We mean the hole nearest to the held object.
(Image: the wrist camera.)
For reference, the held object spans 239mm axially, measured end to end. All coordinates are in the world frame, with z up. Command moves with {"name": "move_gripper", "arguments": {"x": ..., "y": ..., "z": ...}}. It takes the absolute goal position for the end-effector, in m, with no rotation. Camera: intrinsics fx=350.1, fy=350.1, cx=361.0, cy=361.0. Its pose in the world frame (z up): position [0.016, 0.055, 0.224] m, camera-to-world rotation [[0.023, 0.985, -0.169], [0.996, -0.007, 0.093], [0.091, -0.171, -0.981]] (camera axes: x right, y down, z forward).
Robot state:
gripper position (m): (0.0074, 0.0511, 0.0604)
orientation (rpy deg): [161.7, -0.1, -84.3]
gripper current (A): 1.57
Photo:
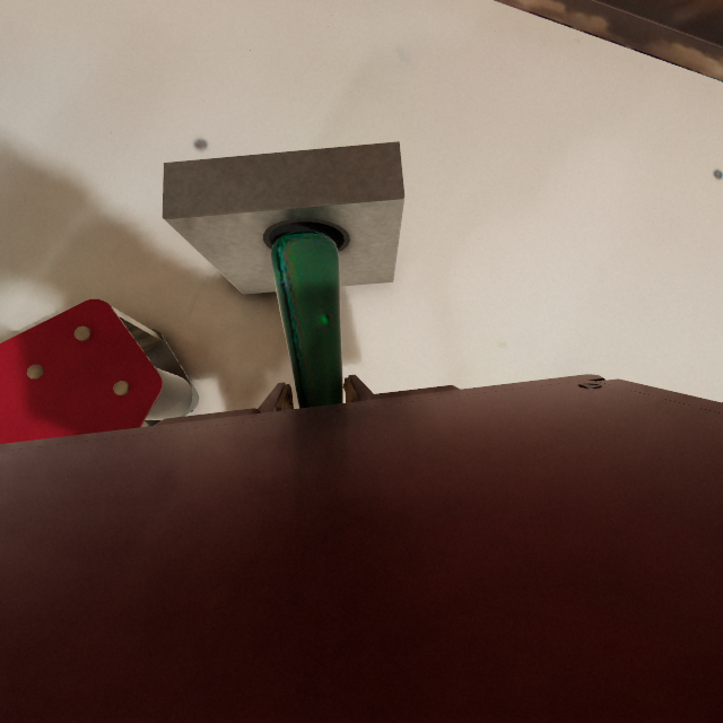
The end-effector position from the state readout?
(0.0074, 0.0511, 0.0604)
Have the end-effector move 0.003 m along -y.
{"name": "move_gripper", "arguments": {"x": 0.0074, "y": 0.0481, "z": 0.0604}}
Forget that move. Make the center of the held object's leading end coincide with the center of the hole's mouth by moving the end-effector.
{"name": "move_gripper", "arguments": {"x": 0.0069, "y": 0.0529, "z": 0.0625}}
